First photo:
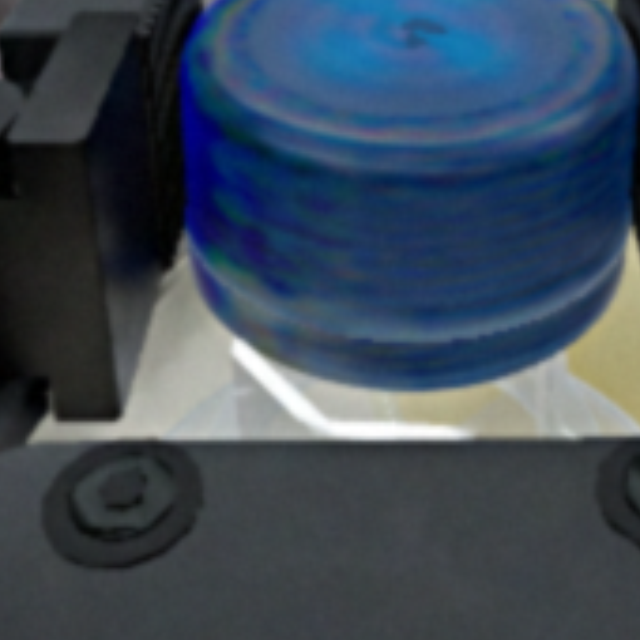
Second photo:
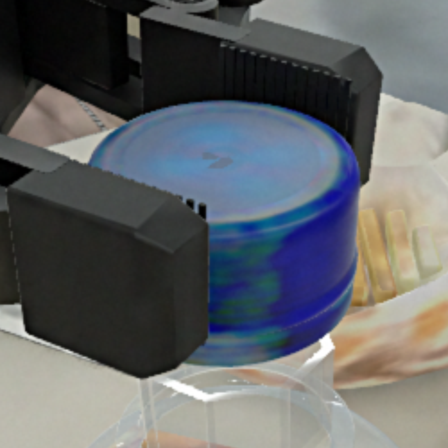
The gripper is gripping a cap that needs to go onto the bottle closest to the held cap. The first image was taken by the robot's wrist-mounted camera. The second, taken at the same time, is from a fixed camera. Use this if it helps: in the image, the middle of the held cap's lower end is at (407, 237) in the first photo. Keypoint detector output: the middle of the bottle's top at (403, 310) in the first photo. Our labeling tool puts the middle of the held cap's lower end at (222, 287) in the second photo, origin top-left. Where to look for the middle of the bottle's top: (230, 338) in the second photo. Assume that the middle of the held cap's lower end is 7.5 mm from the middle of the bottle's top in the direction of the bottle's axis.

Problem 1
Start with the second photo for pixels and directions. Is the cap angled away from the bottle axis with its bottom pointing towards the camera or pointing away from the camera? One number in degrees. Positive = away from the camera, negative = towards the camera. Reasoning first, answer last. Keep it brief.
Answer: If it were straight, the cap would be seen about 58° from end-on
It's seen about 55° from end-on
Its rear end leans 58 - 55 = 3° towards the camera, so its bottom points away from the camera
So: 3

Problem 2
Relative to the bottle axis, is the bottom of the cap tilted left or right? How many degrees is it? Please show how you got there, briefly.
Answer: Bottom at (222, 287)
10 mm back along its center line: (222, 215)
If it were straight, that would be at (219, 213)
The difference has a component of 3.0 px right
At about 8.68 px/mm, that's 3.0 / 8.68 = 0.3 mm
Its rear end leans asin(0.3 / 10) = 2° that way, so its bottom points left
So: 2° left
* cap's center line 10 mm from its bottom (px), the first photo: (409, 120)
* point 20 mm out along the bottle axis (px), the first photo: (401, 91)
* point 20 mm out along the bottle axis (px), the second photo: (223, 193)
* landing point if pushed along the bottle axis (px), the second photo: (225, 338)
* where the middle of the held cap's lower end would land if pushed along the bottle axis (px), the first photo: (407, 315)
